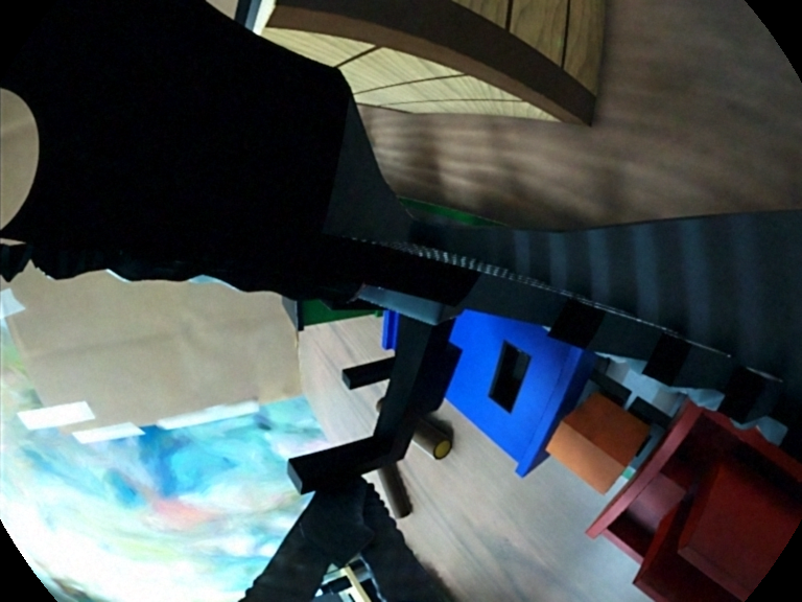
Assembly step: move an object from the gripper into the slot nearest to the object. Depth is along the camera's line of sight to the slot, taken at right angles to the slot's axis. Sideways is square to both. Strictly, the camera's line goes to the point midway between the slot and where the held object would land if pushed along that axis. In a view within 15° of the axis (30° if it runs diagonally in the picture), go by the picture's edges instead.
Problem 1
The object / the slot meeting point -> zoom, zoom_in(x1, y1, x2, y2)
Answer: zoom_in(260, 150, 600, 490)
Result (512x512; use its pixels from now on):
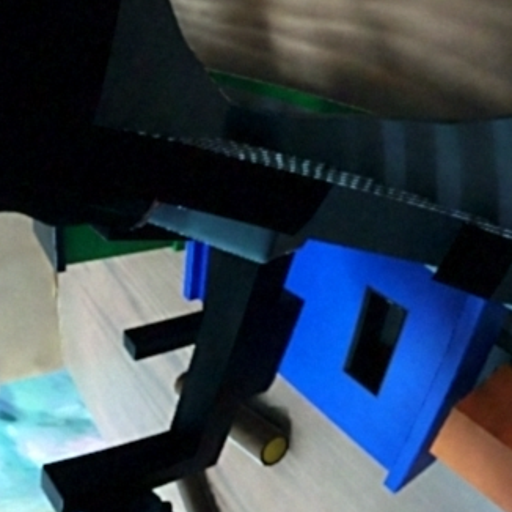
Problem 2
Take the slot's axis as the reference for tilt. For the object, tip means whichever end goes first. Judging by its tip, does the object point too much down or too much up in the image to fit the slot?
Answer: down
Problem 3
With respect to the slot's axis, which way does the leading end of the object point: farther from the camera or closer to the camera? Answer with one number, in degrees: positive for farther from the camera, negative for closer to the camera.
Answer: 14
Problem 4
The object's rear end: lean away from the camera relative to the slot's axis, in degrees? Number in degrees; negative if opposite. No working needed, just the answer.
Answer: -14
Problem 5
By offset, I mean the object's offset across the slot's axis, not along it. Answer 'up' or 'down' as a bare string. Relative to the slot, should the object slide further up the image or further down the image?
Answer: down
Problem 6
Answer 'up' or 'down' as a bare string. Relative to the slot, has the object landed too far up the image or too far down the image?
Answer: up
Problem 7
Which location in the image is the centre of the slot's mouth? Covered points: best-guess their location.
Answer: [373, 343]
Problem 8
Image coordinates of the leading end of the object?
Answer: [277, 335]
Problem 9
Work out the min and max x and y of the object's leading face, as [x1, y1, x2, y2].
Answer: [248, 280, 308, 387]
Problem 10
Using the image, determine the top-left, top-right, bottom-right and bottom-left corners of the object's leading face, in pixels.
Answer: [279, 280], [308, 299], [274, 387], [248, 366]
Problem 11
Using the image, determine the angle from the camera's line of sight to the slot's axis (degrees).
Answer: 44
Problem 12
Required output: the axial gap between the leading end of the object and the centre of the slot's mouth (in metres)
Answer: 0.0237
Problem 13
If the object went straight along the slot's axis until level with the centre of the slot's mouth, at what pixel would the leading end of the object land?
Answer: [359, 305]
